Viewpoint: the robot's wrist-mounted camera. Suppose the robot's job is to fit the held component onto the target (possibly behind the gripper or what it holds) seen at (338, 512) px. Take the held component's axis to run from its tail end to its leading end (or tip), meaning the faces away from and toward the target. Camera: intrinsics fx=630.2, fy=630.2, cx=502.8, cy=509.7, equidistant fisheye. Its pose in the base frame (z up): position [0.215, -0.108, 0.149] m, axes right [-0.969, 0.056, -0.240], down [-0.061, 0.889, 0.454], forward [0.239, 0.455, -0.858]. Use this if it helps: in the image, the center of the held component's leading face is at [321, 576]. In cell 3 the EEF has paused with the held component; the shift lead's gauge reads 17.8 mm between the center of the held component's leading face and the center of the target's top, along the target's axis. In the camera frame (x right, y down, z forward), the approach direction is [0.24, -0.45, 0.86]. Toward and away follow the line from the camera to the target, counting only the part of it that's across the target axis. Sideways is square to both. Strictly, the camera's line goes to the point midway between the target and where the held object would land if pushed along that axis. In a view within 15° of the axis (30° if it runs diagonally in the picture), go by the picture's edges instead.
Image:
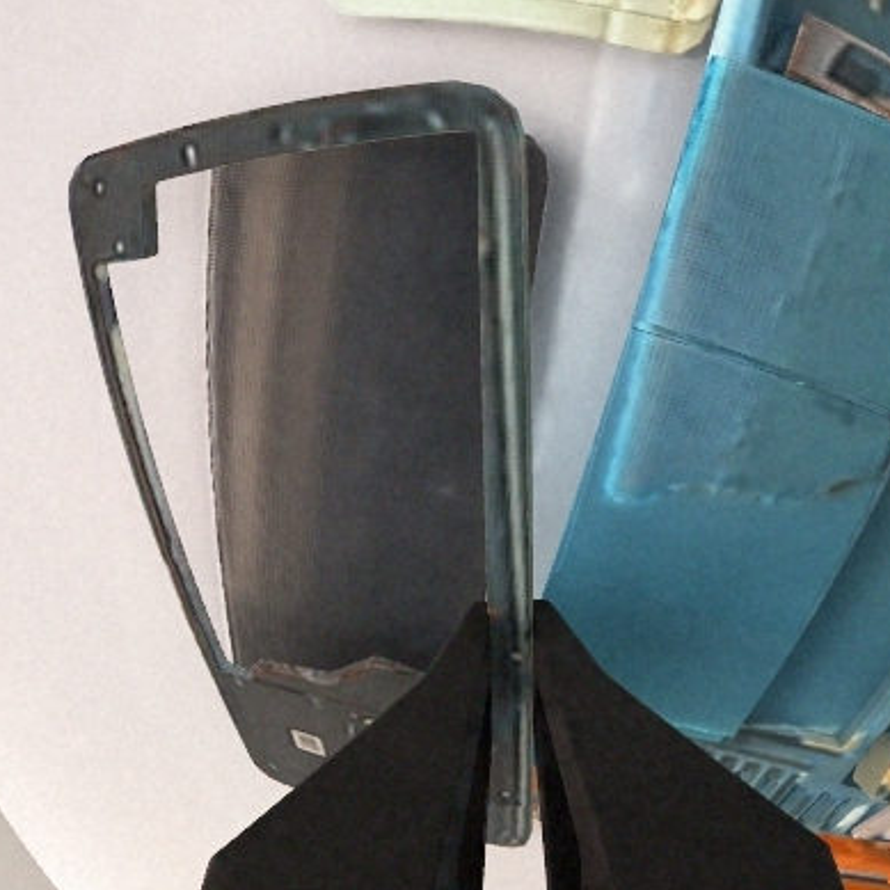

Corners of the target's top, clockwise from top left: [209, 115], [571, 134], [455, 785], [239, 706]
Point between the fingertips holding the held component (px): [511, 625]
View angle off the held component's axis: 50°
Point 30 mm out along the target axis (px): [264, 589]
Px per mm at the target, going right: 4.6
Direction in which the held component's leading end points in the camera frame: [0.28, -0.51, 0.81]
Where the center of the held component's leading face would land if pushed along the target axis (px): [359, 531]

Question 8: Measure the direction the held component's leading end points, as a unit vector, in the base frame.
[-0.05, -0.07, -1.00]

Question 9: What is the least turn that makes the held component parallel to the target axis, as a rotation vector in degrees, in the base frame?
[4, -3, 0]

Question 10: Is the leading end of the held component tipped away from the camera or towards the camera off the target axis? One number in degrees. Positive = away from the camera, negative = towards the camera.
-5

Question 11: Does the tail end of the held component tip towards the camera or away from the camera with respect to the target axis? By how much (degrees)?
Away, 5°

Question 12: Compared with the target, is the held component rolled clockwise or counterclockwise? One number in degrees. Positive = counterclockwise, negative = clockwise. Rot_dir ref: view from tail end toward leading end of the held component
10

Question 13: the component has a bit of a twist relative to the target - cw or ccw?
ccw

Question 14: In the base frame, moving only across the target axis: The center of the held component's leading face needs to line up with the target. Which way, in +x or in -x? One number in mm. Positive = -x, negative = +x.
-4.5
